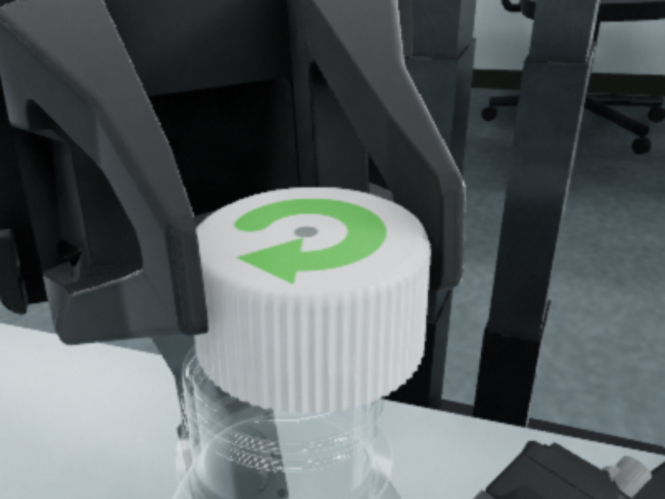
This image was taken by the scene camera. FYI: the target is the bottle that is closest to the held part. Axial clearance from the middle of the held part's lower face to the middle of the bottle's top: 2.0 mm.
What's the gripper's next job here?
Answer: Shift the held part 4.1 mm left and 2.1 mm toward the camera. Then guide it straight on.
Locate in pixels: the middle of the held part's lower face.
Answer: (308, 340)
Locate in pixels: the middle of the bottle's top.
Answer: (279, 361)
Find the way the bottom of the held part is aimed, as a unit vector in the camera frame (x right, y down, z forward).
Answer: [0.08, 0.83, 0.55]
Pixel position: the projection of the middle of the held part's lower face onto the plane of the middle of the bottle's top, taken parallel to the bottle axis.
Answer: (308, 352)
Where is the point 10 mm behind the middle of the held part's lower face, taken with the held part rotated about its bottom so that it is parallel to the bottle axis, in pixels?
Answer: (307, 278)
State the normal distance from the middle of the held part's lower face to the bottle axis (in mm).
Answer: 4.6 mm
